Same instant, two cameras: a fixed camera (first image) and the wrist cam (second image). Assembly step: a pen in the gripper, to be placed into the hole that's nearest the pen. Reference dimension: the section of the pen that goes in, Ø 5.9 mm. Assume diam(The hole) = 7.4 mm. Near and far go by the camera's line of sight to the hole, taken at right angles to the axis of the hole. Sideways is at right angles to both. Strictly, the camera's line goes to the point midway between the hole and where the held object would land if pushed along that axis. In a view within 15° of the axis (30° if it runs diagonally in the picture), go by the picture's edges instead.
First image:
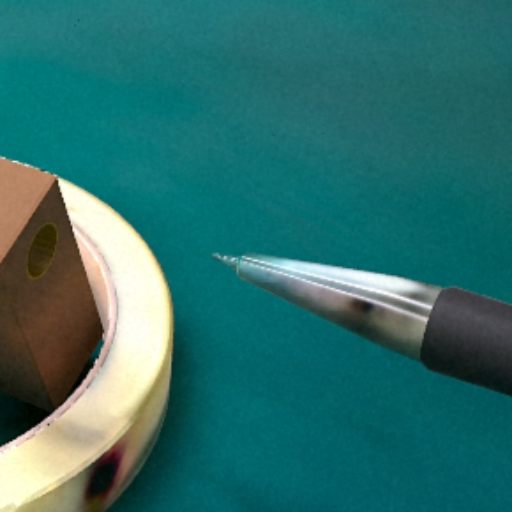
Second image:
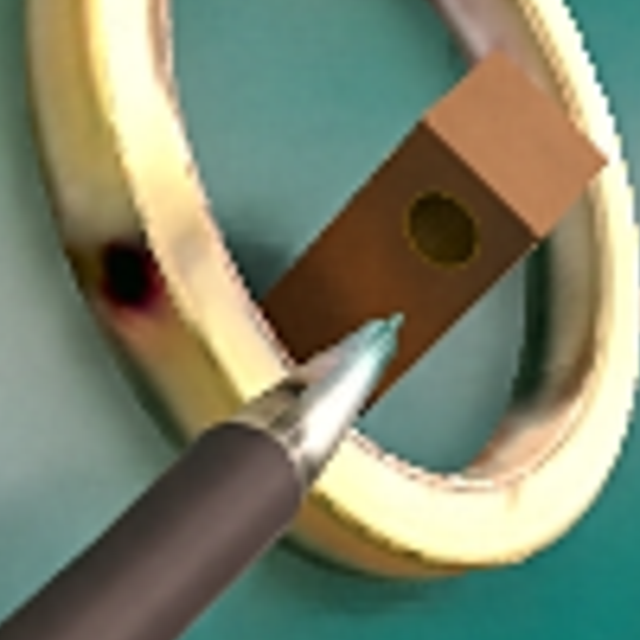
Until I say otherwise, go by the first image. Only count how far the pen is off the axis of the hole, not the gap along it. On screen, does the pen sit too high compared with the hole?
Yes
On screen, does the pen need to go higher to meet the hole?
No
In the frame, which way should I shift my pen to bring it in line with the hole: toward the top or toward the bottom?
bottom
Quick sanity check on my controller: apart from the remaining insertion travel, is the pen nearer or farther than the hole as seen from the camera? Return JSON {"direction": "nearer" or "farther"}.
{"direction": "nearer"}
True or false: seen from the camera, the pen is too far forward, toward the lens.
True
